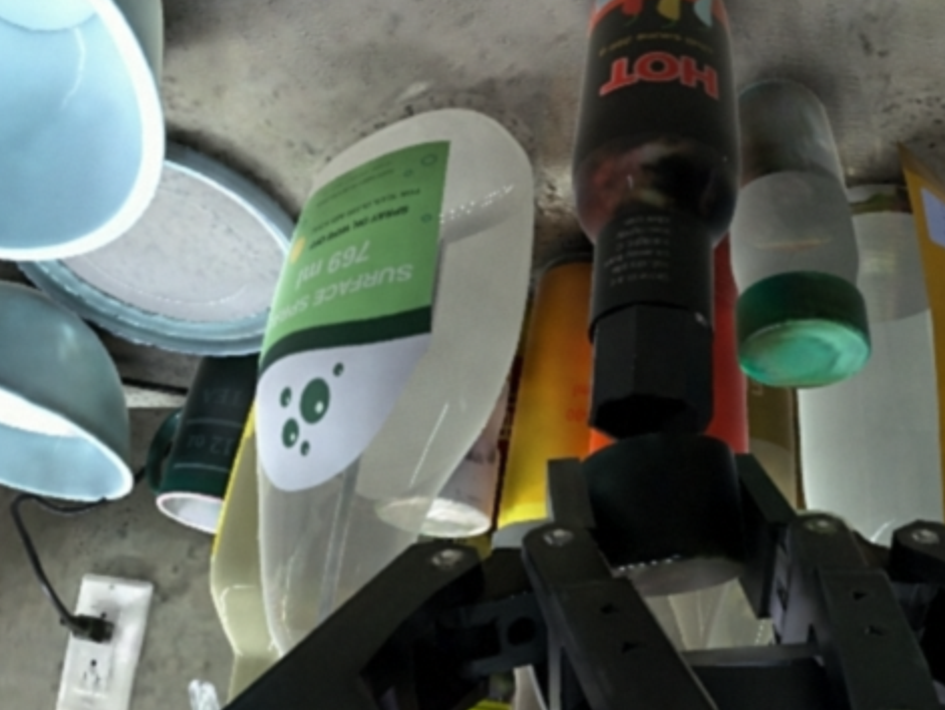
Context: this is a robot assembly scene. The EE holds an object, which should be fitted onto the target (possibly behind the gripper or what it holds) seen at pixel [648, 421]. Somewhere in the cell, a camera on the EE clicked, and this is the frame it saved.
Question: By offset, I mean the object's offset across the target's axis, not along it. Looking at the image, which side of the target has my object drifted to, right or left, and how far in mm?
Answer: Right, 1.8 mm
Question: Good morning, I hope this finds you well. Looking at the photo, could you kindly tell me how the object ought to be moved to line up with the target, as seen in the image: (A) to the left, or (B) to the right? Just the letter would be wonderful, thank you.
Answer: A
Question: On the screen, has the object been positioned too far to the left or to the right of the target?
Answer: It has been positioned too far to the right.
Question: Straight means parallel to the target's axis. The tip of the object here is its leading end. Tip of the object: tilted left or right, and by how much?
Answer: Left by 9°
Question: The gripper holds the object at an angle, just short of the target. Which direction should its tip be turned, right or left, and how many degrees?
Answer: Right, 9 degrees
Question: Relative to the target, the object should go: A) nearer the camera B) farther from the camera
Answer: B
